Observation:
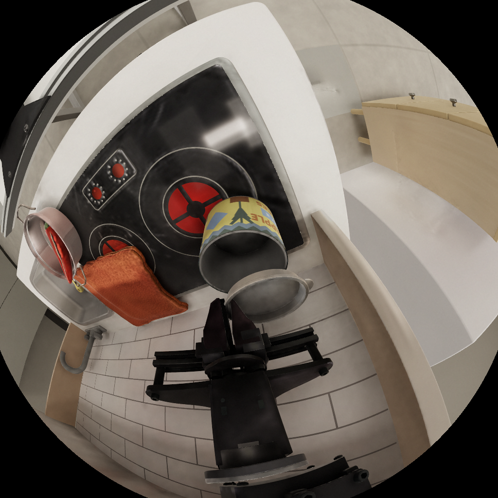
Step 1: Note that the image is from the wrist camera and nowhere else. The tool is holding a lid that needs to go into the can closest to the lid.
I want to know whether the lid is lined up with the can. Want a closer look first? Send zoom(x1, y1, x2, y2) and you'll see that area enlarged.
zoom(150, 190, 330, 370)
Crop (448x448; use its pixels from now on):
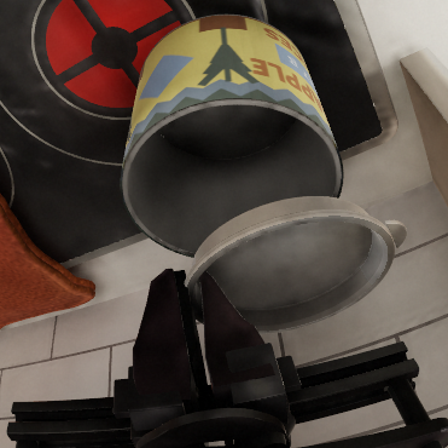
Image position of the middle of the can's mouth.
(233, 193)
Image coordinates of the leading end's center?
(285, 259)
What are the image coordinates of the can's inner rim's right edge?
(337, 177)
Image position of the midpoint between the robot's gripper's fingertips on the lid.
(193, 298)
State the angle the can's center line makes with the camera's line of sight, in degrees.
45
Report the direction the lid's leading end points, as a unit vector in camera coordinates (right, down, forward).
[-0.19, -0.66, 0.73]
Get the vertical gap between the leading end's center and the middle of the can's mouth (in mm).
7.0
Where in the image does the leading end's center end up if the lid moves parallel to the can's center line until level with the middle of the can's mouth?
(282, 241)
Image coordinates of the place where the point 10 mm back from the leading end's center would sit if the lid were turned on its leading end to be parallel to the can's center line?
(290, 286)
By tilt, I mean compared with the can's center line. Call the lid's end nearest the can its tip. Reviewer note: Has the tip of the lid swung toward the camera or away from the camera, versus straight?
The tip has swung 4° toward the camera.
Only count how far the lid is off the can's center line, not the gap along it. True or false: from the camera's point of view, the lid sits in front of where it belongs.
False
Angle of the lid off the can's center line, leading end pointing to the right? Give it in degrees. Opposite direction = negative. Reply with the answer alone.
-6
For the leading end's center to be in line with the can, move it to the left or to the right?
left
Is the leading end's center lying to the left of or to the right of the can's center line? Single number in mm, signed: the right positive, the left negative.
12.4
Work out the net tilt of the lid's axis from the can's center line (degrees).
7
